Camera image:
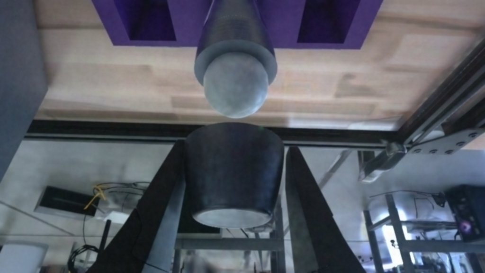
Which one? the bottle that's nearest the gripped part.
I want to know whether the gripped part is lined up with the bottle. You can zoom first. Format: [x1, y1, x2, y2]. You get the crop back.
[140, 20, 330, 210]
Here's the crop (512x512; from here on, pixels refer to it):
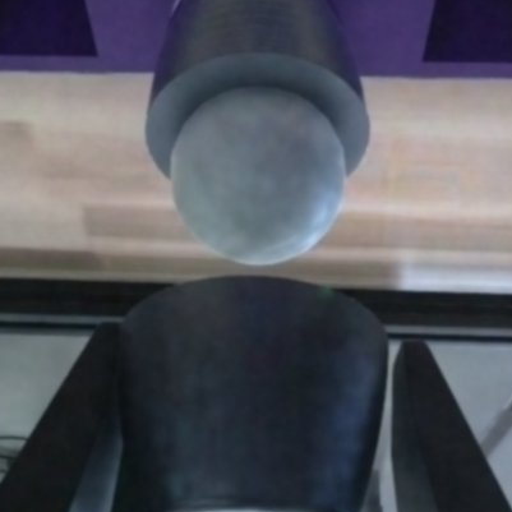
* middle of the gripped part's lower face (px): (253, 350)
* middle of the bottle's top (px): (256, 246)
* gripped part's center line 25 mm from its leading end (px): (247, 496)
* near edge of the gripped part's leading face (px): (256, 274)
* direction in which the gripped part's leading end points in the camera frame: [0.02, -0.85, 0.52]
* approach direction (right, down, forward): [0.01, -0.85, 0.53]
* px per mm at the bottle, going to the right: 5.5
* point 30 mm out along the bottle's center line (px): (251, 397)
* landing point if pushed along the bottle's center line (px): (257, 251)
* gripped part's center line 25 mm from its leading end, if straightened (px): (248, 496)
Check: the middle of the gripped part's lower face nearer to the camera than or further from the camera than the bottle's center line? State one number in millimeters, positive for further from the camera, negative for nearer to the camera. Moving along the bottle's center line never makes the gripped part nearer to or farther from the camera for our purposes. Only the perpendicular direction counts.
+1.6
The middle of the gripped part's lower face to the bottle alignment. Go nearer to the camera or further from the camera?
nearer
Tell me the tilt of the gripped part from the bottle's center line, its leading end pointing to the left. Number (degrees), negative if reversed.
0
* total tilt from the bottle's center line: 0 degrees
